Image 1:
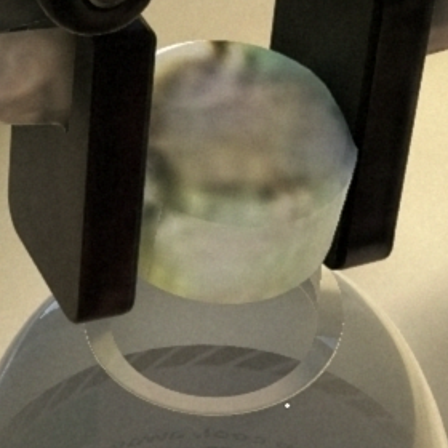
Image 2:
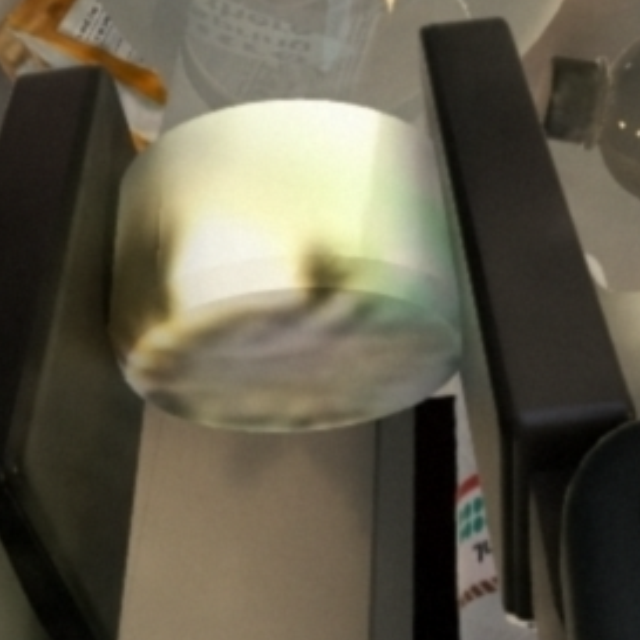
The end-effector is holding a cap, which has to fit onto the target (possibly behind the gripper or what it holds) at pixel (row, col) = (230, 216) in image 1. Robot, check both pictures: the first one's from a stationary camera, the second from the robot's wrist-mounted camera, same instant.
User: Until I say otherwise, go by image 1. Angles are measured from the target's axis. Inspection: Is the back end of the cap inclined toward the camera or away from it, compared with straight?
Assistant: The back end is inclined 2° toward the camera.

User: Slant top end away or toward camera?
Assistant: away

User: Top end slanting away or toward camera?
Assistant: toward

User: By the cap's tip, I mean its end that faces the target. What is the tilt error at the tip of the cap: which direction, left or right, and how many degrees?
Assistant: Left, 8°

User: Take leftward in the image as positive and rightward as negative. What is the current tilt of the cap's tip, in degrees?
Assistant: 8°
